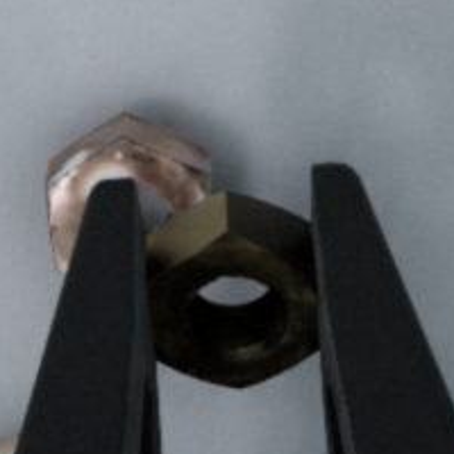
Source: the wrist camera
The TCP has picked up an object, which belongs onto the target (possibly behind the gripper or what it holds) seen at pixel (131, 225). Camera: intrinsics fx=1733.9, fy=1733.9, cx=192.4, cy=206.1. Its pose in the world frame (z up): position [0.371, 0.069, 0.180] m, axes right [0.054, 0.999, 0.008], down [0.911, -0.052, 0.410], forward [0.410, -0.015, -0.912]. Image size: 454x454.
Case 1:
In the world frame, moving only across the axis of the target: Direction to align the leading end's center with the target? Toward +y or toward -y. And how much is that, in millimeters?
-y, 9.4 mm
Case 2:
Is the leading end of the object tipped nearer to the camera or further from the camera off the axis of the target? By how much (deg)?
Nearer, 11.6 degrees
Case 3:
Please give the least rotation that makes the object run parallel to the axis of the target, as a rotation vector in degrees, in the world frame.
[0, -12, 0]
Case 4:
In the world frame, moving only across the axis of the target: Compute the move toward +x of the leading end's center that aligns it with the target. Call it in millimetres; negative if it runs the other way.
4.1
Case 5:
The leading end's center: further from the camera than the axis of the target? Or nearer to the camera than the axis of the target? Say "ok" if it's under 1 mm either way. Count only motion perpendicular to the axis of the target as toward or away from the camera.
Nearer
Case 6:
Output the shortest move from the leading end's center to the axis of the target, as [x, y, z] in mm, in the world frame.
[4.1, -9.4, 0.0]
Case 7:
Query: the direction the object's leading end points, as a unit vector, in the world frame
[-0.20, 0.00, -0.98]
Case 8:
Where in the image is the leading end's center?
(231, 265)
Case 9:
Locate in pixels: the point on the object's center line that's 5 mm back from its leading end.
(233, 302)
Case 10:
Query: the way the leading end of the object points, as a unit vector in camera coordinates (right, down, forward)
[-0.01, -0.58, 0.81]
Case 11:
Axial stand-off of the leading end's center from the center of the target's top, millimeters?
18.2 mm
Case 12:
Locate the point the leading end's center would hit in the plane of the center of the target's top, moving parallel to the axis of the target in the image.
(226, 181)
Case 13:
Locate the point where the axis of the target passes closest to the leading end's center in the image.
(126, 313)
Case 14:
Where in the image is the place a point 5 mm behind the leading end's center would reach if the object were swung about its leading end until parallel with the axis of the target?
(233, 291)
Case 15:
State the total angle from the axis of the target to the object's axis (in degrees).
11.6 degrees
